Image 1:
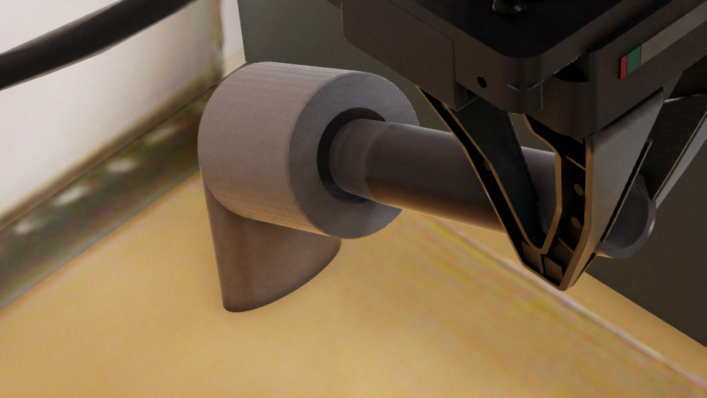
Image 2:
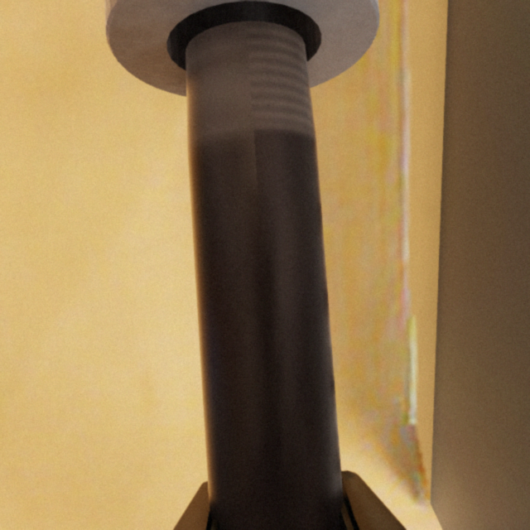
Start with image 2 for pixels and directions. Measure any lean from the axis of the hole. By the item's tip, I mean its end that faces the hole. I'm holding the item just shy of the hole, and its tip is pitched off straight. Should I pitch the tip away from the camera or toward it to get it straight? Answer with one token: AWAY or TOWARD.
AWAY

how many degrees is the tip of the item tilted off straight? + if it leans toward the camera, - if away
+2.3°

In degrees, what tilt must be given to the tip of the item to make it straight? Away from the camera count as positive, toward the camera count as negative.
+2.3°
